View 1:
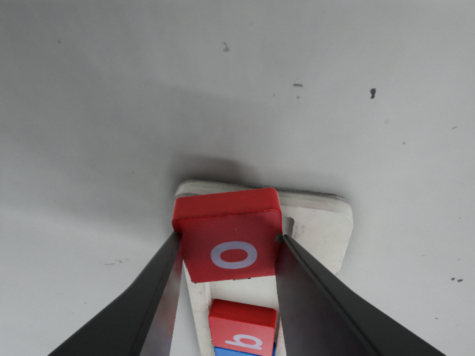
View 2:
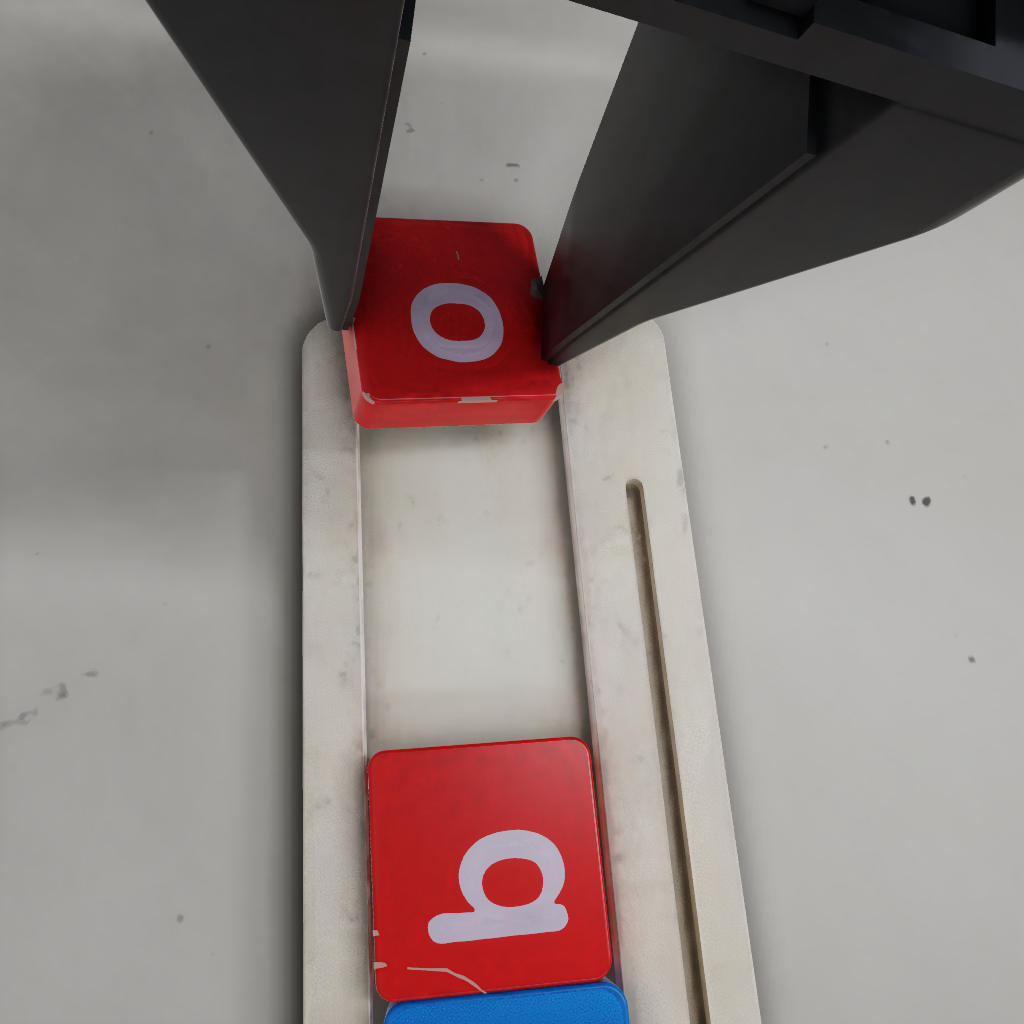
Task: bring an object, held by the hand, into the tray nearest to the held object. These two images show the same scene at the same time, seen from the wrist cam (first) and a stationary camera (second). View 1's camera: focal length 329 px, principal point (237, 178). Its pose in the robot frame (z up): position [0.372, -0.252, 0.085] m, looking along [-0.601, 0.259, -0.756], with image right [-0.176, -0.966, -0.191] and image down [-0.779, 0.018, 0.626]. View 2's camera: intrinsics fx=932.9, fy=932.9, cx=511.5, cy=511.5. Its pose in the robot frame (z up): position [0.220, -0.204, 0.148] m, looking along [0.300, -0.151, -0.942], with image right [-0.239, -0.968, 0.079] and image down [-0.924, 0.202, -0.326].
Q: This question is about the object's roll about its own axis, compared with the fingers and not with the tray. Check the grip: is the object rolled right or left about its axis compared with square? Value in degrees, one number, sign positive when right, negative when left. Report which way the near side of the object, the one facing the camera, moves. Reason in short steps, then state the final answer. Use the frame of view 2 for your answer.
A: Across its leading end, its midline runs from (342, 337) to (529, 337)
Square in the fingers, that would run from (341, 318) to (531, 355)
So it's rolled about 12° right
So: 12
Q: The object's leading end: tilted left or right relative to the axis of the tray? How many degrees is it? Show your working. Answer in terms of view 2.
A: Leading end at (439, 337)
10 mm back along its center line: (454, 304)
If it were straight, that would be at (439, 304)
The difference has a component of 14.8 px right
At about 6.59 px/mm, that's 14.8 / 6.59 = 2.2 mm
Its tail end leans asin(2.2 / 10) = 13° that way, so its leading end points left
So: 13° left
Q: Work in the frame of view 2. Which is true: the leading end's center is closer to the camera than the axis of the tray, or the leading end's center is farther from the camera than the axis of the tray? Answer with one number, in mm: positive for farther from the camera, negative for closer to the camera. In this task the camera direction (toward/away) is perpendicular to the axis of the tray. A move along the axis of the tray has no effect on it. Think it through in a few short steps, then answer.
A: View 2: leading end at (439, 337), tray at (469, 533)
View 1: leading end at (231, 227), tray at (243, 271)
Let g be the gap along the axis, d the offset away from view 2's camera, and s the offset to the right in view 2
s ≈ -6.3 mm
In view 2 it looks 31.0 mm out along the axis: 0.31 g + 0.95 d + 0.07 s = 31.0
In view 1 it looks -12.9 mm out along the axis: 0.83 g - 0.56 d - 0.01 s = -12.9
Solving: g = 5.5 mm, d = 31.3 mm
So: 31.3
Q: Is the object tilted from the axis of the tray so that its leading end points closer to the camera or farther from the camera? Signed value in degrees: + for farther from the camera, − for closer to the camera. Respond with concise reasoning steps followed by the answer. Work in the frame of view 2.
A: Leading end at (439, 337)
10 mm back along its center line: (454, 304)
If it were straight, that would be at (439, 304)
The difference has a component of 1.7 px farther from the camera
At about 5.73 px/mm, that's 1.7 / 5.73 = 0.3 mm
Its tail end leans asin(0.3 / 10) = 2° that way, so its leading end points closer to the camera
So: -2
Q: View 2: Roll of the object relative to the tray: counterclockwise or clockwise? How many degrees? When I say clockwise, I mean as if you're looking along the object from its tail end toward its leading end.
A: 6° counterclockwise
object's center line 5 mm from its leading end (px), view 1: (231, 239)
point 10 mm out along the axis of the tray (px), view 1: (239, 294)
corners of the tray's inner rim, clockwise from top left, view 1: (194, 204), (295, 217), (280, 321), (208, 308)
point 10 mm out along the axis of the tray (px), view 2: (471, 512)
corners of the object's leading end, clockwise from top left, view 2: (330, 249), (513, 255), (547, 424), (354, 430)
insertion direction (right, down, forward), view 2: [-0.08, 0.33, 0.94]
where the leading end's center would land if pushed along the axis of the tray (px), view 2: (439, 353)
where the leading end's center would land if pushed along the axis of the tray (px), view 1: (234, 215)
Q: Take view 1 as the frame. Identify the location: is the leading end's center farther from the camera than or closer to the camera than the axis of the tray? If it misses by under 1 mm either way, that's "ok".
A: closer
